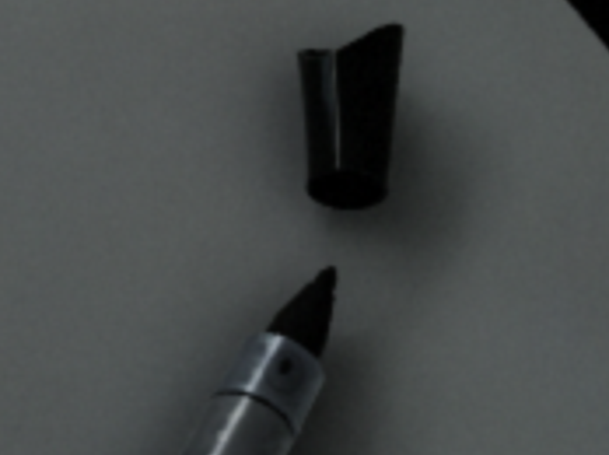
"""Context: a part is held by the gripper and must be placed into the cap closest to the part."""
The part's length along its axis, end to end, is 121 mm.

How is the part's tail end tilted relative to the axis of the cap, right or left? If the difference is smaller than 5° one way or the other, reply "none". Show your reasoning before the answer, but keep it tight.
Leading end at [333, 267]
30 mm back along its center line: [267, 391]
If it were straight, that would be at [323, 422]
The difference has a component of 56.5 px left
At about 5.88 px/mm, that's 56.5 / 5.88 = 9.6 mm
Its tail end leans asin(9.6 / 30) = 19° that way, so its leading end points right
Answer: left

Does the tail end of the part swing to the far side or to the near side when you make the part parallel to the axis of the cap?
far side

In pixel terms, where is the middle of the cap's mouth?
[347, 189]

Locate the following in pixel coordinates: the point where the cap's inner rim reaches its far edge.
[345, 207]

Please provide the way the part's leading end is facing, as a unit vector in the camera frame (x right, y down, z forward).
[0.34, -0.69, 0.64]

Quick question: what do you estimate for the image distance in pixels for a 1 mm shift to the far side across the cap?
2.7

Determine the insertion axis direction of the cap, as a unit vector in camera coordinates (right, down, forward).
[0.04, -0.89, 0.46]

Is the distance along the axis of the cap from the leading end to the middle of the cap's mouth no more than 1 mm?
no

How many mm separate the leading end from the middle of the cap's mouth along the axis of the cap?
16.6 mm

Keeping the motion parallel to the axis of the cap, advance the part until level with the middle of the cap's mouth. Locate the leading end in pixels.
[338, 189]
